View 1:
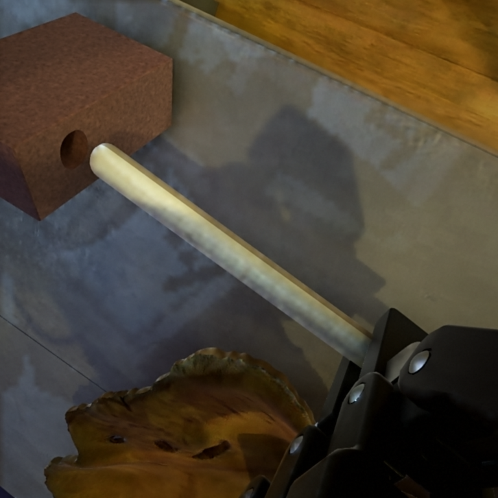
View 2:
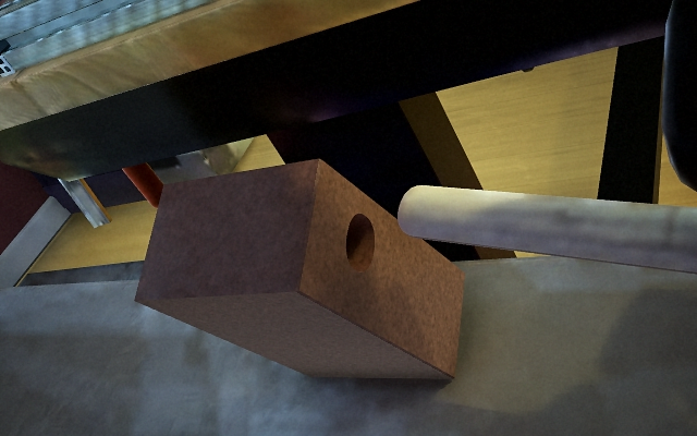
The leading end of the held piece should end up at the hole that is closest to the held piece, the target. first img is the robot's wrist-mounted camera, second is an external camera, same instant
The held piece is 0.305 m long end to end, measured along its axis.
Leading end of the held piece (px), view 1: (95, 153)
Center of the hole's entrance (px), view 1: (74, 150)
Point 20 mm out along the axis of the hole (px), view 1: (125, 178)
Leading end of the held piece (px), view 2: (403, 210)
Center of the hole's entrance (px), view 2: (360, 242)
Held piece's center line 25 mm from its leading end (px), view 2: (511, 221)
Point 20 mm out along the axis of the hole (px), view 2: (442, 235)
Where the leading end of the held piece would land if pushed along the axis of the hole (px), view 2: (359, 215)
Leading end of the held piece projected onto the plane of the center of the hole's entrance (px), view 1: (66, 137)

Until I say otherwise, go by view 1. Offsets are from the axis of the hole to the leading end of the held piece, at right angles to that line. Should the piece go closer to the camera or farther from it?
Farther

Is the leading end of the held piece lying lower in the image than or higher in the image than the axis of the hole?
Higher

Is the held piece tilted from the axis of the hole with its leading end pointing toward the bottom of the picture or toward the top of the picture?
Up

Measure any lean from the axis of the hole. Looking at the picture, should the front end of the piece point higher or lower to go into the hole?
lower

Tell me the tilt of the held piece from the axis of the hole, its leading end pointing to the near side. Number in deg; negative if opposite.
10

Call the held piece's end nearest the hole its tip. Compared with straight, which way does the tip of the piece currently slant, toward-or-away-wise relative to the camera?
Toward the camera

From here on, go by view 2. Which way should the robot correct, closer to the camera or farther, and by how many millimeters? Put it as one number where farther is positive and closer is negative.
-0.8 mm

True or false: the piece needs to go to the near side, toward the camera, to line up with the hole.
True
